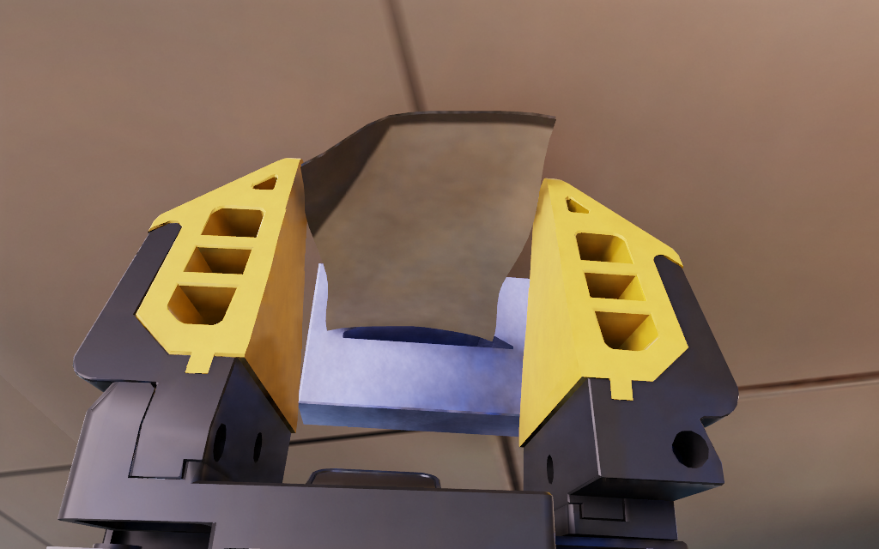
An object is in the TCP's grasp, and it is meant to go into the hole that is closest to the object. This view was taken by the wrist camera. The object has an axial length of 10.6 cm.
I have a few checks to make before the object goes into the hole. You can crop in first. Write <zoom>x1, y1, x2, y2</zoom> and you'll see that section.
<zoom>220, 0, 640, 420</zoom>
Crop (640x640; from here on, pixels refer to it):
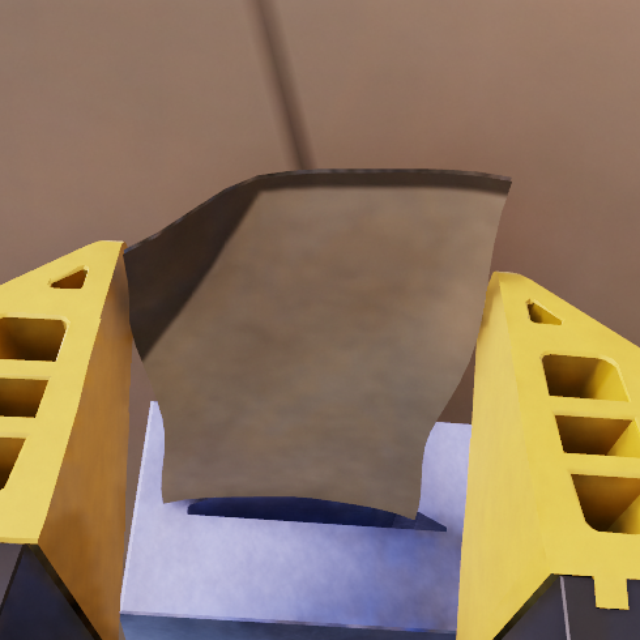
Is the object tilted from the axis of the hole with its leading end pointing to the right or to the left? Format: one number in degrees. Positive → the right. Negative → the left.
-1
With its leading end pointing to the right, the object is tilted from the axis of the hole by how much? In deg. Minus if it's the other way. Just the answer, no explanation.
-1
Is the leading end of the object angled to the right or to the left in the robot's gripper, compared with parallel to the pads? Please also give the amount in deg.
left, 2°
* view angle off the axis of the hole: 26°
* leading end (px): [289, 503]
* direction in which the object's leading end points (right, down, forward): [-0.10, 0.50, 0.86]
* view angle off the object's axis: 25°
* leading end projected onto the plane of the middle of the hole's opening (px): [289, 504]
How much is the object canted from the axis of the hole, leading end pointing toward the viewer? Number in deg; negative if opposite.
-1
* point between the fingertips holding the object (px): [309, 280]
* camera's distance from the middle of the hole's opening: 22.0 cm
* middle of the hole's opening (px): [318, 509]
